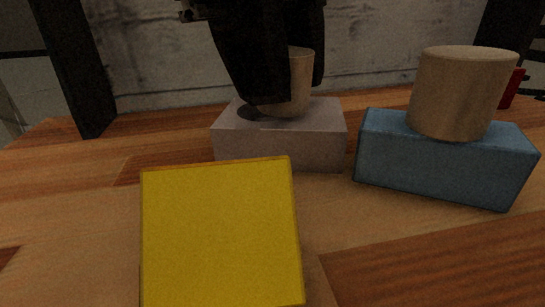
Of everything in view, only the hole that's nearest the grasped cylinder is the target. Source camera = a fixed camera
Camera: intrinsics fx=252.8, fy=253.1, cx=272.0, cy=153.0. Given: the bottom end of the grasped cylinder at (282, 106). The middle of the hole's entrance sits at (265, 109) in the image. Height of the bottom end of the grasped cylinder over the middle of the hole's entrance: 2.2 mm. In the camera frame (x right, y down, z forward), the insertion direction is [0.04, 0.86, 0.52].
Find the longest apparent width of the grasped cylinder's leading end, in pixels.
52 px

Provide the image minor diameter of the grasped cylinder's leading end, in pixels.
21 px

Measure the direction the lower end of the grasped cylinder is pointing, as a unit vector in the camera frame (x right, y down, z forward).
[-0.02, 0.84, 0.55]

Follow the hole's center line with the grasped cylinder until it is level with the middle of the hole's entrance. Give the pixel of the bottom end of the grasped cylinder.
(282, 110)
